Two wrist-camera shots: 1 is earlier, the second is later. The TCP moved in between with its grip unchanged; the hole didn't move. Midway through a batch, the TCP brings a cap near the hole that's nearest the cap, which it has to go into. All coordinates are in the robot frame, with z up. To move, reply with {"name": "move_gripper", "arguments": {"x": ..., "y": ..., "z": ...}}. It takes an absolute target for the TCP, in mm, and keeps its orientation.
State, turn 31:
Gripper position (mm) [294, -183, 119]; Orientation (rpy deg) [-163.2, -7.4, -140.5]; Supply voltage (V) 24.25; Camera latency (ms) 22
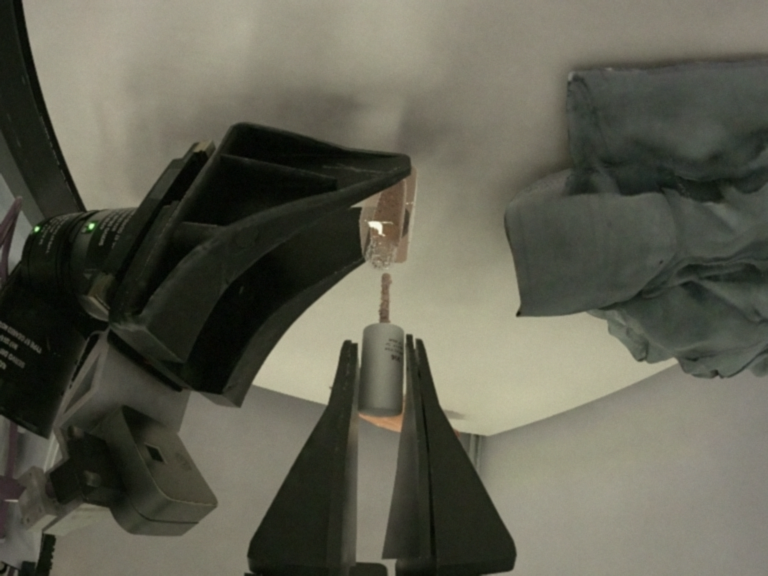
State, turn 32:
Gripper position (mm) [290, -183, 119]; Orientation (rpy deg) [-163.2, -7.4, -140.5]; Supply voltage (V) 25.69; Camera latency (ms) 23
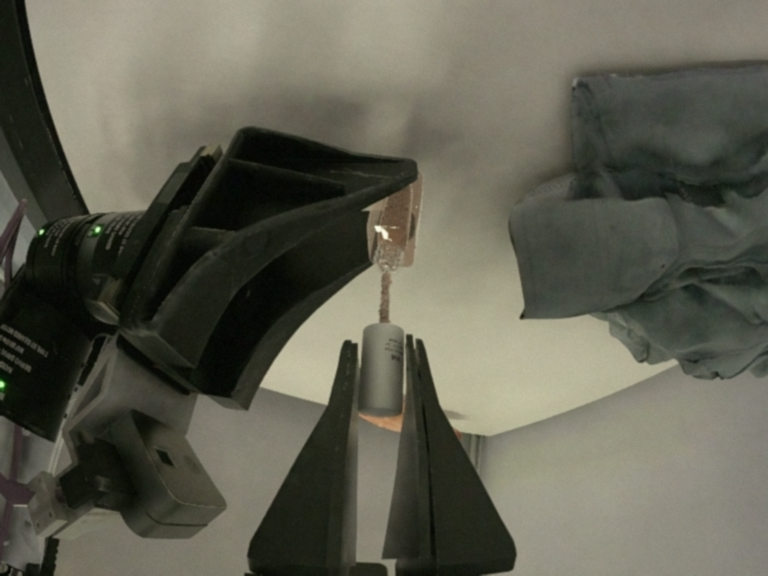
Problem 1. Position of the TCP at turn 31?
[294, -183, 119]
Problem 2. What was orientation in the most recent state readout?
[-163.2, -7.4, -140.5]
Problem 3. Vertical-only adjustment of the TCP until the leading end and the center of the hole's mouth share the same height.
{"name": "move_gripper", "arguments": {"x": 290, "y": -183, "z": 118}}
